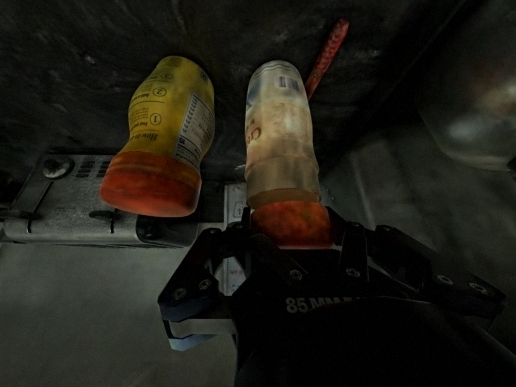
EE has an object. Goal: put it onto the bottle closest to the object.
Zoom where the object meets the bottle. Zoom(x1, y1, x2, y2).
zoom(230, 150, 350, 270)
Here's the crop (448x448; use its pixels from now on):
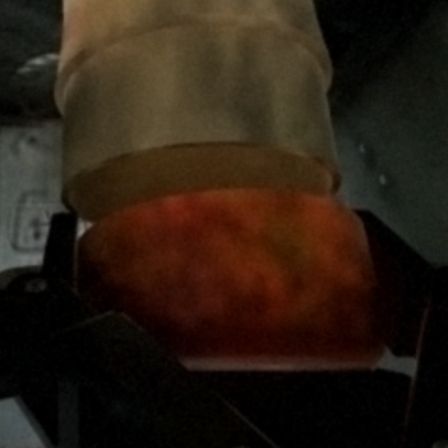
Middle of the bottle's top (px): (196,198)
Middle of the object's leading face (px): (213,248)
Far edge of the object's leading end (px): (215,288)
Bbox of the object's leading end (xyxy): [74, 187, 362, 288]
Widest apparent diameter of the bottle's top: 279 px
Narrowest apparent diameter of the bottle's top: 93 px
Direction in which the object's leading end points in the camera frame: [-0.01, -0.88, 0.48]
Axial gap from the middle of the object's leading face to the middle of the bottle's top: 10 mm
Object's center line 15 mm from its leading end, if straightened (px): (218,305)
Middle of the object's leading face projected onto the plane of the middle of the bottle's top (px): (211,214)
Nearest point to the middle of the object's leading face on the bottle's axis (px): (198,235)
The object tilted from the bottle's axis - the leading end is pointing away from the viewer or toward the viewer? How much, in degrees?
5.4° away
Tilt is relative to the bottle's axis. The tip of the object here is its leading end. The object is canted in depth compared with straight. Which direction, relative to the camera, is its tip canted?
Away from the camera
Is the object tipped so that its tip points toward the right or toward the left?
Its tip points toward the left.
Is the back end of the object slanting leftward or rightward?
It slants rightward.
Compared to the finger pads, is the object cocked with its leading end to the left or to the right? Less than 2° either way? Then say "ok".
ok
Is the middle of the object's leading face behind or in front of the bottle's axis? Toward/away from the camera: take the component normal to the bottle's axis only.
Behind
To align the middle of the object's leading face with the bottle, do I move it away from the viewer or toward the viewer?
Toward
